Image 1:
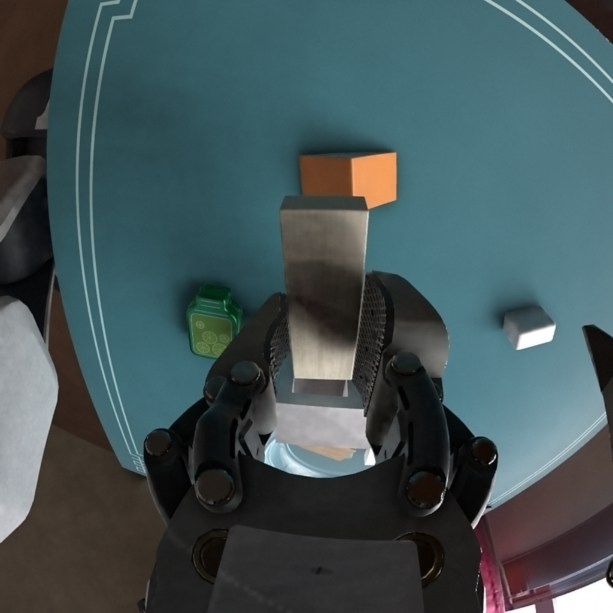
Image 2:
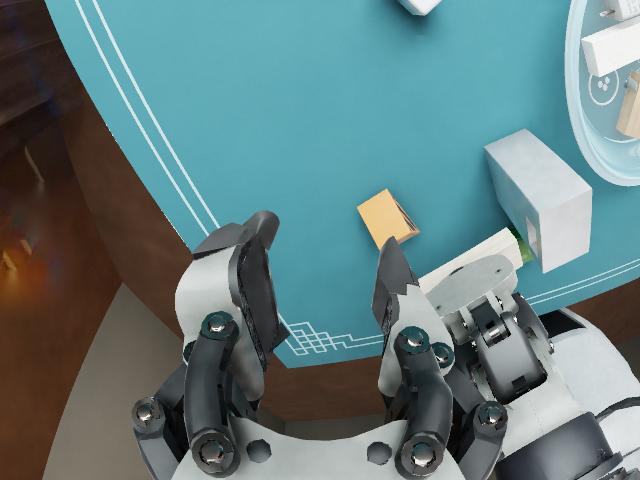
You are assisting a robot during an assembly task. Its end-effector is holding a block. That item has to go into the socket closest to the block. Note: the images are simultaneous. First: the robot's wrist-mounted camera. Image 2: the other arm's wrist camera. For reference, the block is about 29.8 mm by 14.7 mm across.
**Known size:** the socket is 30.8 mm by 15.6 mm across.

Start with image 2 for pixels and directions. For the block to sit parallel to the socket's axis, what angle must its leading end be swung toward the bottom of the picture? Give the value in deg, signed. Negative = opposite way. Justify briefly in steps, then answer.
Leading end at [515, 246]
10 mm back along its center line: [504, 253]
If it were straight, that would be at [503, 252]
The difference has a component of 1.9 px toward the bottom of the picture
At about 1.42 px/mm, that's 1.9 / 1.42 = 1.3 mm
Its tail end leans asin(1.3 / 10) = 7° that way, so its leading end points toward the top of the picture
So: 7
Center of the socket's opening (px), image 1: [320, 384]
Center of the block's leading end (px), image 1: [323, 368]
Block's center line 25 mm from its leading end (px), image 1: [323, 335]
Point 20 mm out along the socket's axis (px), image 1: [323, 359]
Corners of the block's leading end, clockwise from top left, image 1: [296, 357], [350, 358], [351, 380], [293, 378]
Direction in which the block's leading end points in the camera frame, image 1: [0.03, 0.76, 0.64]
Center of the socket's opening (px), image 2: [532, 237]
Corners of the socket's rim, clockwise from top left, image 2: [525, 215], [535, 229], [537, 258], [529, 244]
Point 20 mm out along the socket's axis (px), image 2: [508, 248]
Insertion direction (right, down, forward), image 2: [0.85, -0.38, -0.36]
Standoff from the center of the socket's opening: 14.6 mm
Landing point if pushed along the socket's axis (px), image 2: [533, 238]
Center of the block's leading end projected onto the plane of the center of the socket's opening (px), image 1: [320, 386]
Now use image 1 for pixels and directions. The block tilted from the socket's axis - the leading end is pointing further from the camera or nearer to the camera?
Further
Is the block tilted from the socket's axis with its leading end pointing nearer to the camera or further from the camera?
Further
